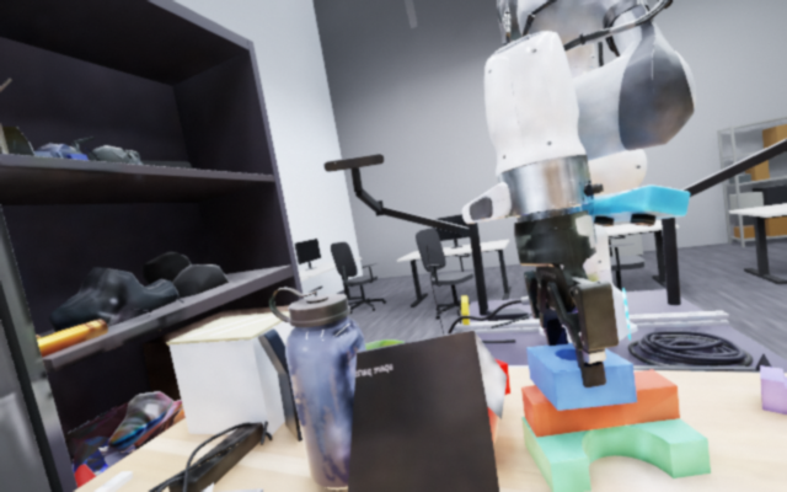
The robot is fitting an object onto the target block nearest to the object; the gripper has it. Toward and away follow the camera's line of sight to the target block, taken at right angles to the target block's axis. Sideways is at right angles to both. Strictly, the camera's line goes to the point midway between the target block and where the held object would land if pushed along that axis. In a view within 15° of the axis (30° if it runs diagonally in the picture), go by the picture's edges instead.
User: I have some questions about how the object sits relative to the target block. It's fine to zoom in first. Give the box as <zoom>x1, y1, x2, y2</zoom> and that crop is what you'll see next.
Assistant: <zoom>380, 112, 760, 492</zoom>
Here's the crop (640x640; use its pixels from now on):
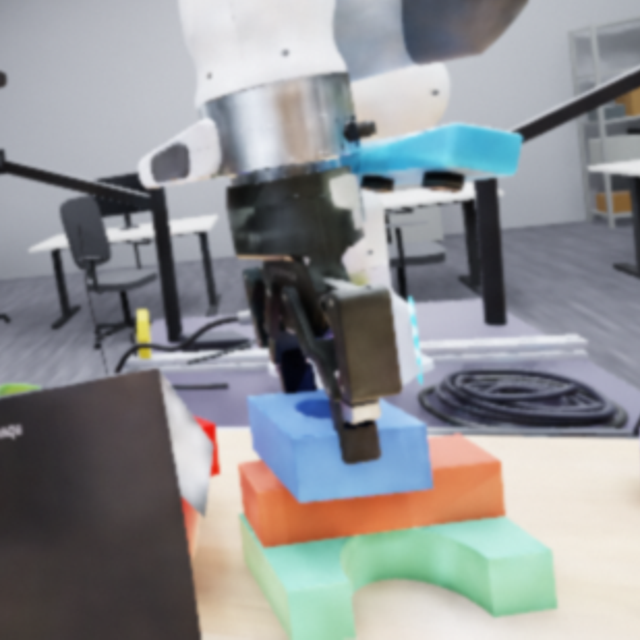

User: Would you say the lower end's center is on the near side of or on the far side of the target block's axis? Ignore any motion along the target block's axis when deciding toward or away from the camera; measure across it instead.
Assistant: Near side

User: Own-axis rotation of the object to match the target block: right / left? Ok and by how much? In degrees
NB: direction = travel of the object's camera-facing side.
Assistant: 0°

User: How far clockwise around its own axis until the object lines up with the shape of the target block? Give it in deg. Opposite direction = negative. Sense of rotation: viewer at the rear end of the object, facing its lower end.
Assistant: 0

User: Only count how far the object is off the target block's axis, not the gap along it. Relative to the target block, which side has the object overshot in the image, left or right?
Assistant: Left

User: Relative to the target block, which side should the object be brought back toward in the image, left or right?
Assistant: Right

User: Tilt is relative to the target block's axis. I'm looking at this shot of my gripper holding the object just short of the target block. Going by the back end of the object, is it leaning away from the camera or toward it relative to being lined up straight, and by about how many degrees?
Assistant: Away from the camera, 5°

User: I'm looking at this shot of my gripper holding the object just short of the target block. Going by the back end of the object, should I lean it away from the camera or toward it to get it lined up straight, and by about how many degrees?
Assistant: Toward the camera, 5°

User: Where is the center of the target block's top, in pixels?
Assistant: (361, 460)

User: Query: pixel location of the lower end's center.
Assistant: (333, 467)

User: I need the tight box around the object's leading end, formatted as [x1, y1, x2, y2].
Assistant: [252, 438, 434, 503]

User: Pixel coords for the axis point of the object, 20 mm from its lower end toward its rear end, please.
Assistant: (330, 436)

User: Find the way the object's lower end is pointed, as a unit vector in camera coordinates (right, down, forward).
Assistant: [0.12, 0.99, 0.02]

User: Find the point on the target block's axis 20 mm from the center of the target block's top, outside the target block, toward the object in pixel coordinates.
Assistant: (358, 431)

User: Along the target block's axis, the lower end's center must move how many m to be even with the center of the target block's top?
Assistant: 0.0050 m

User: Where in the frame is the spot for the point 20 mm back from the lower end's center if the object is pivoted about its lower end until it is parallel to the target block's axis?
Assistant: (330, 437)

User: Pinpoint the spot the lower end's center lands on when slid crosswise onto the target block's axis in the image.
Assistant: (360, 453)

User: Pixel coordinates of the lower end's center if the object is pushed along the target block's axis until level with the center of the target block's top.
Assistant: (334, 475)
